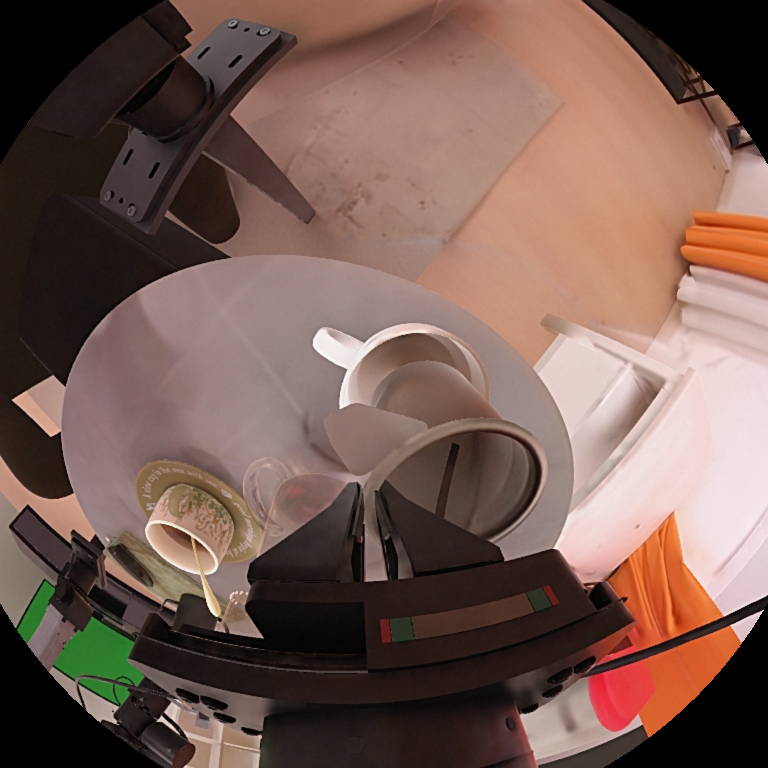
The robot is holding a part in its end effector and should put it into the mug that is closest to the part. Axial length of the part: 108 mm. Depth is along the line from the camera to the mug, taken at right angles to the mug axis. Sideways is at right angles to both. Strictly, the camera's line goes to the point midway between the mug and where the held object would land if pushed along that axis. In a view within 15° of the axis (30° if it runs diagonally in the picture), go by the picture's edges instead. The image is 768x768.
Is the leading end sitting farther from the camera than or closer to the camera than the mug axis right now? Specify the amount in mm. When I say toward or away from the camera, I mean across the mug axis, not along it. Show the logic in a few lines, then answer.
Leading end at (422, 412), mug at (417, 405)
Gap along the axis ≈ 3.6 mm
Pushed straight in, it lands at (421, 410)
Its miss has a component of 5.7 px farther from the camera
Scale that way ≈ 1.33 px/mm
Offset = 5.7 / 1.33 = 4.3 mm
Answer: farther, 4.3 mm

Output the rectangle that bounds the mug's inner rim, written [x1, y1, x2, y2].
[344, 333, 485, 464]

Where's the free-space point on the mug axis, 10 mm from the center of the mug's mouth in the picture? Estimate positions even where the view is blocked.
(420, 412)

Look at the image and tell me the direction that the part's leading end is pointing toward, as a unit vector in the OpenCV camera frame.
[-0.08, -0.39, 0.92]
